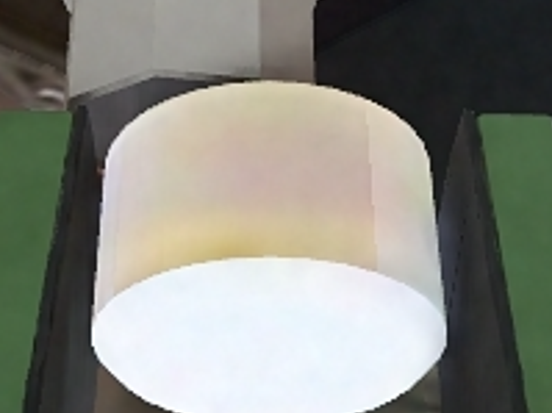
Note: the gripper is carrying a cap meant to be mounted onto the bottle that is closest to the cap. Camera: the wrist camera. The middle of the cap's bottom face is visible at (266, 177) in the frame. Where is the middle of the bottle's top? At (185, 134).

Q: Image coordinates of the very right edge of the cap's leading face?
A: (428, 179)
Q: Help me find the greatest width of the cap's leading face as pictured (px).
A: 323
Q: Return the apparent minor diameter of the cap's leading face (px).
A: 176
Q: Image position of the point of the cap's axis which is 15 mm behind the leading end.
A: (268, 310)
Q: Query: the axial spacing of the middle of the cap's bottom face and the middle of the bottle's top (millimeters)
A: 5.8
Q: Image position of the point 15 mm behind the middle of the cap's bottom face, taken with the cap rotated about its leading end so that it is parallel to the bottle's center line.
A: (267, 317)
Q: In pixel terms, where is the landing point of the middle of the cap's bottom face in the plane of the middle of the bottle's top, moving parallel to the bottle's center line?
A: (266, 127)
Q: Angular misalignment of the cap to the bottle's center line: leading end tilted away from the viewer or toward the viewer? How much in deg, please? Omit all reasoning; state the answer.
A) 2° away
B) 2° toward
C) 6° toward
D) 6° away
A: D
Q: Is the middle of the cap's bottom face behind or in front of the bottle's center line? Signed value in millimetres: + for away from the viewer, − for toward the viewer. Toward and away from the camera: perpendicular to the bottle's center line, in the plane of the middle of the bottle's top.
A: -1.9
